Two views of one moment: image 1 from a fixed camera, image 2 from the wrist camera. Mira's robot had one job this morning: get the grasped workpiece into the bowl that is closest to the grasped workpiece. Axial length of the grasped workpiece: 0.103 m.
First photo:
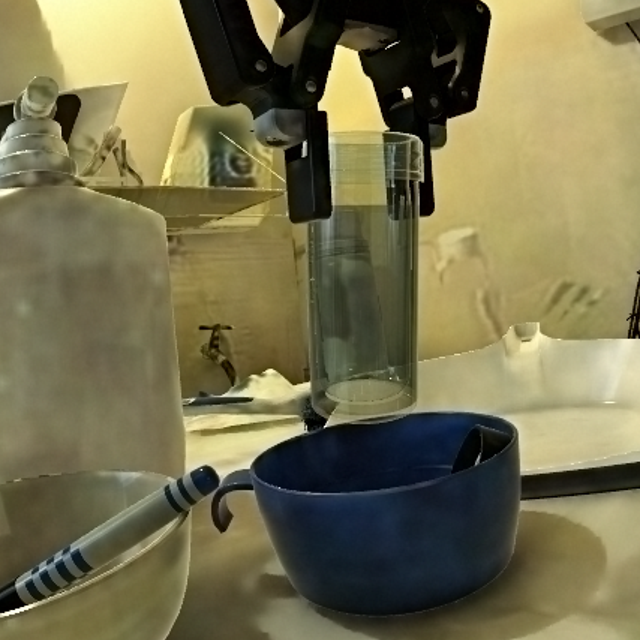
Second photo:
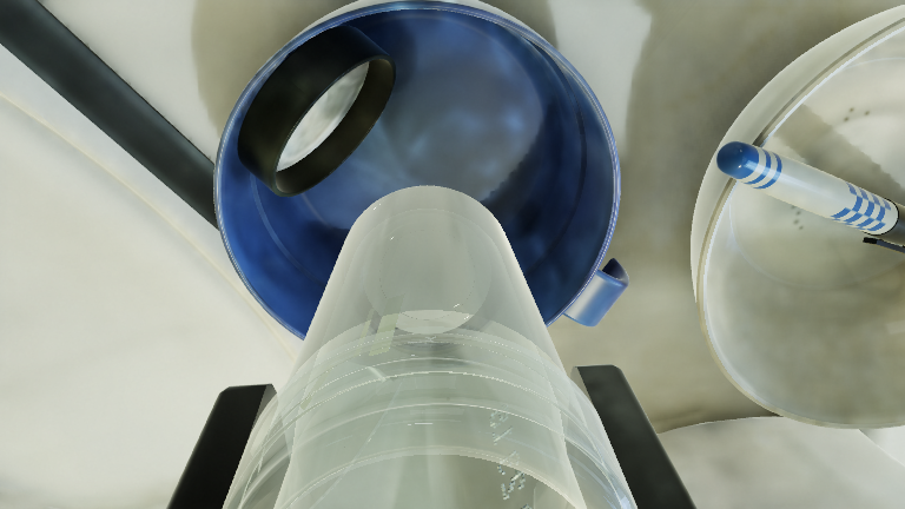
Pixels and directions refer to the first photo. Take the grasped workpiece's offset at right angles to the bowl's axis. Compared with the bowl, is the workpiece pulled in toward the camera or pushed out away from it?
Pushed out
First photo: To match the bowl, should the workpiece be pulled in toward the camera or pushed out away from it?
Pulled in
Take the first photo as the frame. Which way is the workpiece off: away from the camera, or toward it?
away
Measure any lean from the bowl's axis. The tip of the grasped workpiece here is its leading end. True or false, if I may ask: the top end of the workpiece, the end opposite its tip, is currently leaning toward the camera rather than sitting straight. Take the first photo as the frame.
True
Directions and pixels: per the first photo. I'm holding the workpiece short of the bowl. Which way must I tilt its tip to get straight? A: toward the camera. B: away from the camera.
A
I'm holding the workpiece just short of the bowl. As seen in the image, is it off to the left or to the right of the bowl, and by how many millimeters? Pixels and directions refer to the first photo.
To the left, 5 mm
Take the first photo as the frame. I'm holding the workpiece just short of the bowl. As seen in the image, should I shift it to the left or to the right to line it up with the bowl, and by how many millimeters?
To the right, 5 mm
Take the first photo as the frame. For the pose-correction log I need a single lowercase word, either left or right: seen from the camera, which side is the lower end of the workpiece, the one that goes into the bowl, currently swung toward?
left
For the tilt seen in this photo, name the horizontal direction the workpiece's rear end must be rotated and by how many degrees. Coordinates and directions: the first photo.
Left, 6.7°
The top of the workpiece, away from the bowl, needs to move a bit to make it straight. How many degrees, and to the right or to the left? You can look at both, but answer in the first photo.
6.7° to the left
